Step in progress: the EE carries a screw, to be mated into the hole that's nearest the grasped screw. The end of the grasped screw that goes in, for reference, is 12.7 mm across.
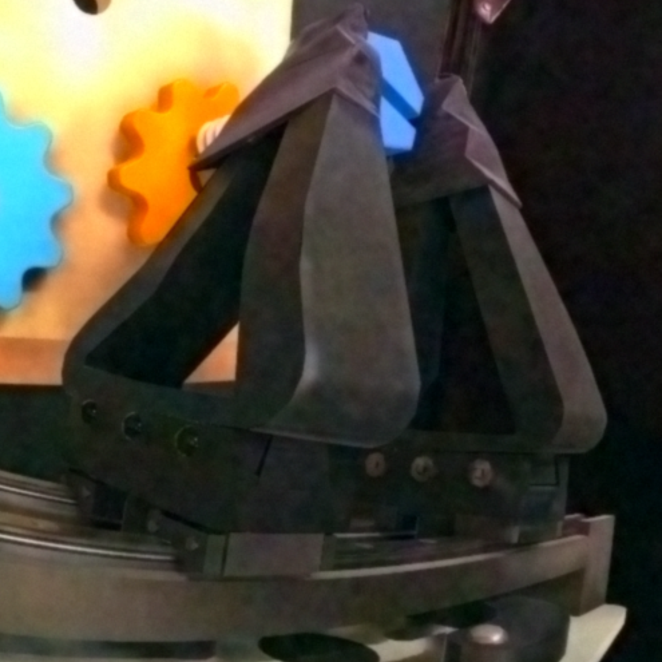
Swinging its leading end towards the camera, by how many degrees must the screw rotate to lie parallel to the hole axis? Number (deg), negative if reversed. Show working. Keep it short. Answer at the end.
If it were straight, the screw would be seen about 31° from end-on
It's seen about 38° from end-on
Its rear end leans 38 - 31 = 7° away from the camera, so its leading end points towards the camera
Answer: -7
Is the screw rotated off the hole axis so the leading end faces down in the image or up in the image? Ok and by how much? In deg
3° down
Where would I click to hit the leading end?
(210, 142)
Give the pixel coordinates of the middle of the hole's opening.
(211, 174)
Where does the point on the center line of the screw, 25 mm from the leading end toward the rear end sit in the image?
(272, 122)
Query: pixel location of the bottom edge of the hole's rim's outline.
(216, 199)
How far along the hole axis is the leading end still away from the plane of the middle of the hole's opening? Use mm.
3.7 mm
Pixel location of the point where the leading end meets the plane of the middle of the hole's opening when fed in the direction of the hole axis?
(203, 144)
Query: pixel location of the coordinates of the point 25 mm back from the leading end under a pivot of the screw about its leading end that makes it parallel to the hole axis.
(263, 129)
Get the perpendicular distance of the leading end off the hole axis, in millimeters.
8.4
